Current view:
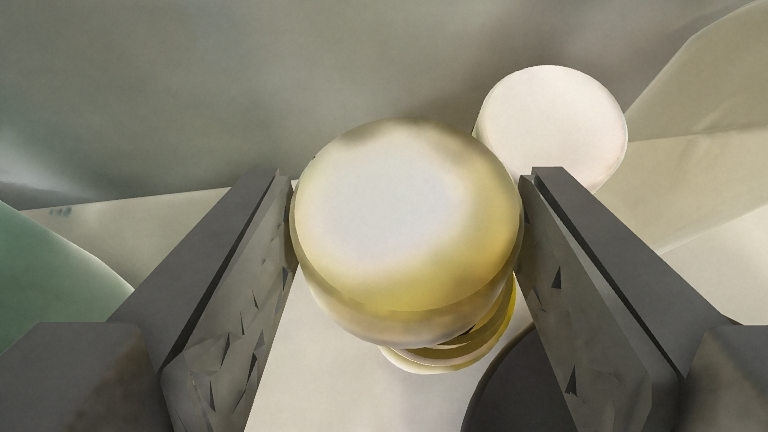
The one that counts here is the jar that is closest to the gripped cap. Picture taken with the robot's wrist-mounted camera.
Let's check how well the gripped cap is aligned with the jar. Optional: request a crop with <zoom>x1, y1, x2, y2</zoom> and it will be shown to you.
<zoom>260, 62, 630, 432</zoom>
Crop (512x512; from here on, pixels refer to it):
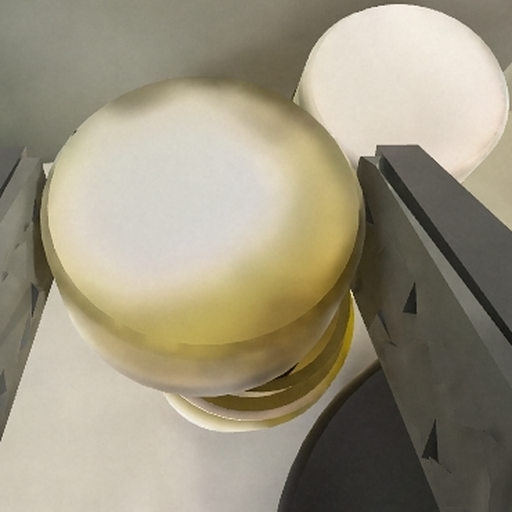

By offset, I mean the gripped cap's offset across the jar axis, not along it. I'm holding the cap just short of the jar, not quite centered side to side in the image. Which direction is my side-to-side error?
Leftward.

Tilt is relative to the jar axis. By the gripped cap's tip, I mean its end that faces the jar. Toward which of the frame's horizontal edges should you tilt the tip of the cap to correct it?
Toward the top edge

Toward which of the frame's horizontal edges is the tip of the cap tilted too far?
Toward the bottom edge

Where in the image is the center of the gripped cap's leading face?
[199, 258]

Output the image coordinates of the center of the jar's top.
[253, 293]

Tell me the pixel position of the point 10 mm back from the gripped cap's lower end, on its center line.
[201, 216]

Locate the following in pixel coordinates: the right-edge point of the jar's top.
[351, 292]

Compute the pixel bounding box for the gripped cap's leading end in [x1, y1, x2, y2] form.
[60, 145, 339, 399]

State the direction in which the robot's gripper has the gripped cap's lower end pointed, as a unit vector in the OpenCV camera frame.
[0.02, 0.49, 0.87]

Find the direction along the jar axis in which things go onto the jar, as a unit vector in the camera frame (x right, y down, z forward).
[0.03, 0.33, 0.94]

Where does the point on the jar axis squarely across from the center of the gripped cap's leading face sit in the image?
[266, 264]

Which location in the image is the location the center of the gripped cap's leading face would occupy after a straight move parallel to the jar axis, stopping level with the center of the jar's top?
[197, 288]
